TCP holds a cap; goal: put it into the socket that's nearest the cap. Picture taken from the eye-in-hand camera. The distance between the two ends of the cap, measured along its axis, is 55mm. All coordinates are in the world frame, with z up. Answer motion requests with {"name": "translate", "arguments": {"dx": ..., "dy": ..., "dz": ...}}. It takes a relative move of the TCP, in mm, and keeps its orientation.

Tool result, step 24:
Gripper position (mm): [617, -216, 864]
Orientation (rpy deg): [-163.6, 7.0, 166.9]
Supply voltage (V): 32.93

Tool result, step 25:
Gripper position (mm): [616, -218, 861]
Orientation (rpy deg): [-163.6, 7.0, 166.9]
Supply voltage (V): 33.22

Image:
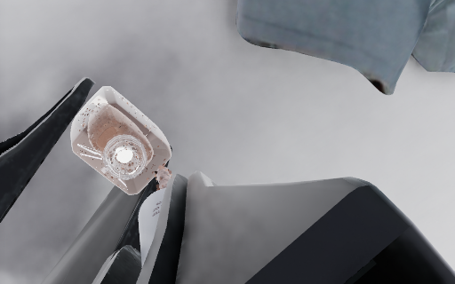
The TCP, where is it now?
[616, -218, 861]

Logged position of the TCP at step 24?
[617, -216, 864]

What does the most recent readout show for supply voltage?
33.22 V

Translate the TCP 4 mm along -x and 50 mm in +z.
{"name": "translate", "arguments": {"dx": -4, "dy": 0, "dz": 50}}
